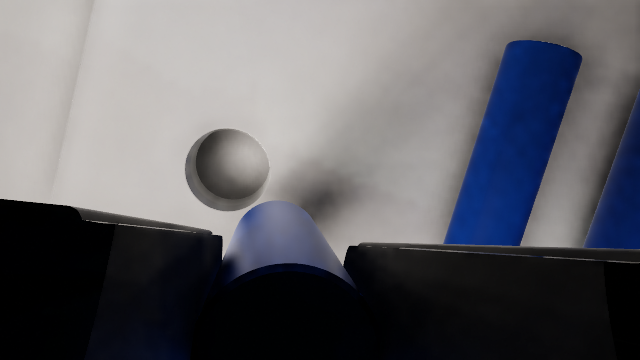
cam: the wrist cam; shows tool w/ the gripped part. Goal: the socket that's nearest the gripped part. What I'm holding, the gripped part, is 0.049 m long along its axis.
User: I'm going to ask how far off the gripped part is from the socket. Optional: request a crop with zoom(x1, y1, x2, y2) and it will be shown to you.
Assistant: zoom(100, 30, 430, 360)
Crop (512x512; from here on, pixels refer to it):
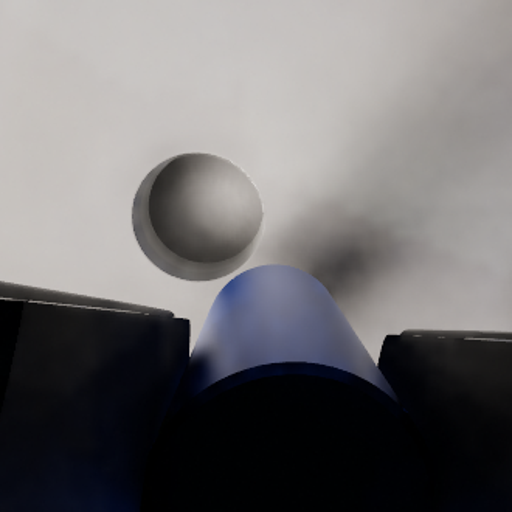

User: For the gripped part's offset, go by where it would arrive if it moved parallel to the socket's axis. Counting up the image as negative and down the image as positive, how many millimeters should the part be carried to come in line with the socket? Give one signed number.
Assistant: -12 mm

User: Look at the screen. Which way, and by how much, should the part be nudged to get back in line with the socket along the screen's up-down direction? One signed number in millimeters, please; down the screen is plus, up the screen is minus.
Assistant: -12 mm

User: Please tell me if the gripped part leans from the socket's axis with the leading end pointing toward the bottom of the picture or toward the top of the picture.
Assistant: Down

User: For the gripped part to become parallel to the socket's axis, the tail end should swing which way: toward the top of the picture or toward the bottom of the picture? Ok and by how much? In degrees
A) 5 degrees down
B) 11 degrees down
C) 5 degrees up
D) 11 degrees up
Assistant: A

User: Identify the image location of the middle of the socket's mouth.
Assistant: [198, 217]

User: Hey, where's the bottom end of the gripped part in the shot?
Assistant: [274, 330]

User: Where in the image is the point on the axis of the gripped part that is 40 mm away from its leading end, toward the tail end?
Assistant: [285, 452]

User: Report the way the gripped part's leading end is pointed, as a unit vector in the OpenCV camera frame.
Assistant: [-0.11, -0.06, 0.99]

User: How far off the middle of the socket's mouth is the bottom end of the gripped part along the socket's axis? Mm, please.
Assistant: Can't tell exactly when looking along the axis: roughly 5 to 16 mm. A look from the side would help.

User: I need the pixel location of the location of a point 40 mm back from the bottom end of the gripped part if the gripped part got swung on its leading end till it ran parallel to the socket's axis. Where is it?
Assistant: [282, 501]

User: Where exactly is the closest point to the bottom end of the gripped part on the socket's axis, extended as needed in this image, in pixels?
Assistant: [189, 229]

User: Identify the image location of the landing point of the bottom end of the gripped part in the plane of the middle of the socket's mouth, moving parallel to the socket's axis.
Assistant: [273, 307]
